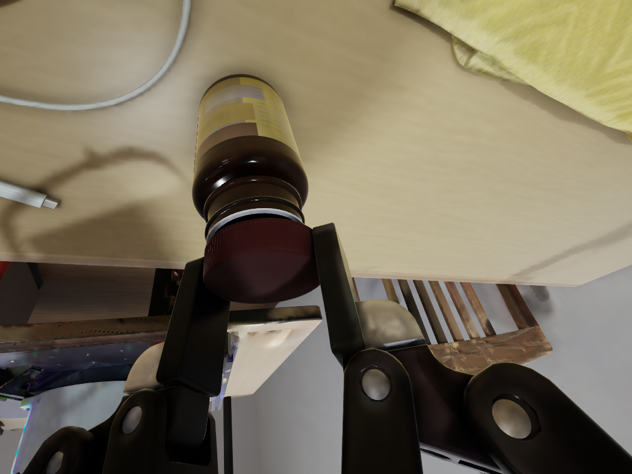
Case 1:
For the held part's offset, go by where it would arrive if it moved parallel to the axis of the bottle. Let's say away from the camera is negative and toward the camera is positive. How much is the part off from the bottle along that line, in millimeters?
-3 mm
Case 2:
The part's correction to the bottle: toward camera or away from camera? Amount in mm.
Toward camera, 3 mm.
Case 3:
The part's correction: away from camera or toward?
Toward the camera.
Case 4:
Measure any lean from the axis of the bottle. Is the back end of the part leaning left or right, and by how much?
Left, 3.9°
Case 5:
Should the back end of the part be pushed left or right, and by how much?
Right, 3.9°
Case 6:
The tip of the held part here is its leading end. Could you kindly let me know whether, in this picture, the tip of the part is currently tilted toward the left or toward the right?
The tip is tilted toward the right.
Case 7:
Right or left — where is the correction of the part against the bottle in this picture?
Left
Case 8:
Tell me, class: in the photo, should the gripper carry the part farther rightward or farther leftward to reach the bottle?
It should carry it farther leftward.
